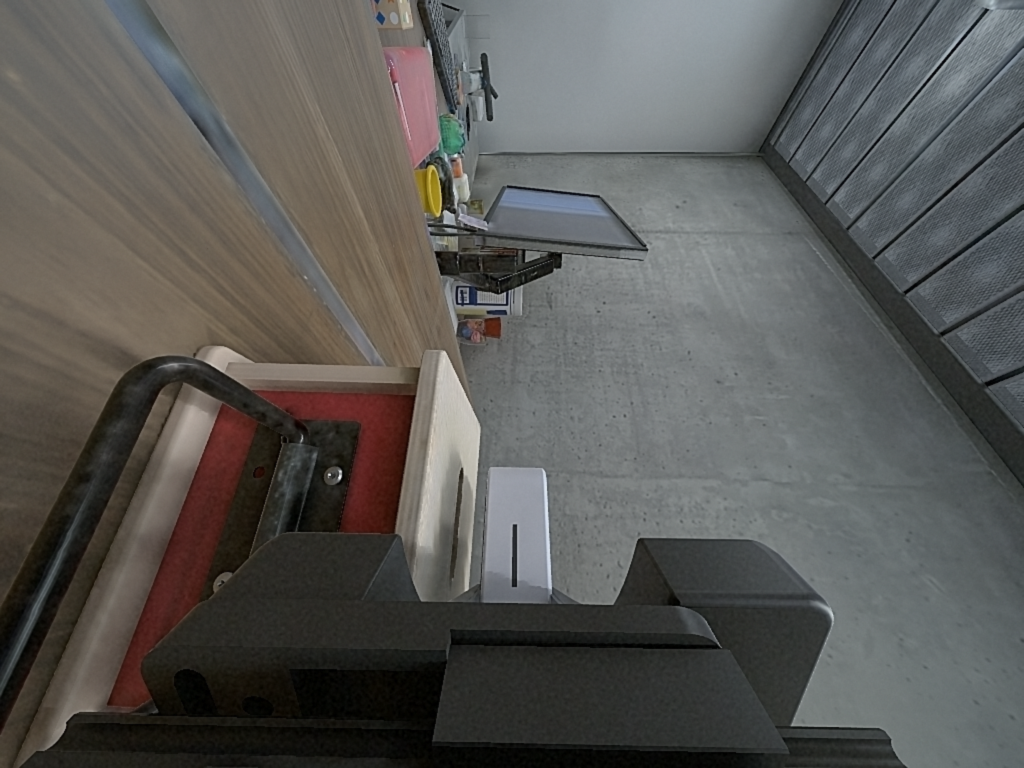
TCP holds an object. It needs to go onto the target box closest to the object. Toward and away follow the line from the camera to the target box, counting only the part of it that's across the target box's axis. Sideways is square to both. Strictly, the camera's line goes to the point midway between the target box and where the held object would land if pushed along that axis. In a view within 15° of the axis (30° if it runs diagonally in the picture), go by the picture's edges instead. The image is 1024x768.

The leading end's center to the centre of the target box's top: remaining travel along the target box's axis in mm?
20.1 mm
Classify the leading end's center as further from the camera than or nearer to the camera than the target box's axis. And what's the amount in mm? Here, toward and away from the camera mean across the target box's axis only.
Unclear from this view: somewhere between 19.0 mm nearer and 5.0 mm nearer. A closer look or another angle would help.
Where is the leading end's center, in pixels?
(488,565)
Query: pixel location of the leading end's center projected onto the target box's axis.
(492,522)
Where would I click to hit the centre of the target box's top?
(457,521)
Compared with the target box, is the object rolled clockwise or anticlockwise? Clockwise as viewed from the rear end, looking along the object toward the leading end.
Clockwise
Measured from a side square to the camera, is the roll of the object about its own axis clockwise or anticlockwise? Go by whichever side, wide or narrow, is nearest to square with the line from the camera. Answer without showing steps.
Clockwise
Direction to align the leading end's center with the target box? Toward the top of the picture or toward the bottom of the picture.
Up
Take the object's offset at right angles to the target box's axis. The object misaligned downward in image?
Yes
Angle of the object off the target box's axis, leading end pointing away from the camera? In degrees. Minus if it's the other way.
-1
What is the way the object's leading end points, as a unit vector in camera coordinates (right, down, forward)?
[-1.00, -0.01, 0.01]
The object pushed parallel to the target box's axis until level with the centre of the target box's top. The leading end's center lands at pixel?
(450,563)
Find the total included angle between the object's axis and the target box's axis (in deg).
2
